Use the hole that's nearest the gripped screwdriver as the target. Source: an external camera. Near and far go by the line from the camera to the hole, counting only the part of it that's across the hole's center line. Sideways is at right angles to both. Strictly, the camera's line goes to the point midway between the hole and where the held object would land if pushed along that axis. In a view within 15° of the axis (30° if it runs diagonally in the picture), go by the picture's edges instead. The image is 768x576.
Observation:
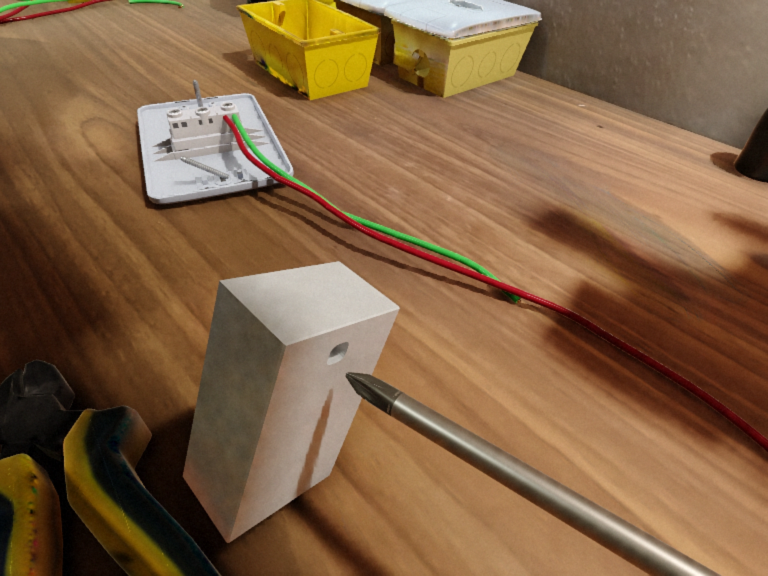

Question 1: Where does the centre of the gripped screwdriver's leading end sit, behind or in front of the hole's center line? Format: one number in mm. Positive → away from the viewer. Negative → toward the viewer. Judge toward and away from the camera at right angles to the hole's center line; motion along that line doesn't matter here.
4.7
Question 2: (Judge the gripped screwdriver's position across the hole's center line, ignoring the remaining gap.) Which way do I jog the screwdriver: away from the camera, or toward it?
toward
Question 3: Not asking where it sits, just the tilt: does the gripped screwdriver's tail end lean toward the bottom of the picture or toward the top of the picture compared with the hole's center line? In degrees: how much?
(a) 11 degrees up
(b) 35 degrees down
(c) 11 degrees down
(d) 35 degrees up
a
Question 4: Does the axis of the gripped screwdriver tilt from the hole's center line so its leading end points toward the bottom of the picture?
Yes
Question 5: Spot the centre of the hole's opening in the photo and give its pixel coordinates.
(338, 353)
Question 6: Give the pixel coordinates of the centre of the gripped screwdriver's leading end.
(346, 374)
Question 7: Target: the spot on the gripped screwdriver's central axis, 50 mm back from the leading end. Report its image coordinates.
(551, 496)
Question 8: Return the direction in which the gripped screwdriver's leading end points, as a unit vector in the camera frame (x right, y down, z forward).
[-0.81, -0.37, 0.46]
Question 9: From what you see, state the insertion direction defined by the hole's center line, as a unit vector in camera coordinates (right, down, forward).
[-0.71, -0.53, 0.47]
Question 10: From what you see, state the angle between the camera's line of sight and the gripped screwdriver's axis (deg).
64 degrees
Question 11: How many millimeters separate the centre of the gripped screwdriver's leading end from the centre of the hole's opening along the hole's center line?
3.1 mm
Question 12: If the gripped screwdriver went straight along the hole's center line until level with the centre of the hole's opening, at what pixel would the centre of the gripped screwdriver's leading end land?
(338, 366)
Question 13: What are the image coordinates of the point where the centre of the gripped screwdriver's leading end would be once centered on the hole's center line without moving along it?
(346, 361)
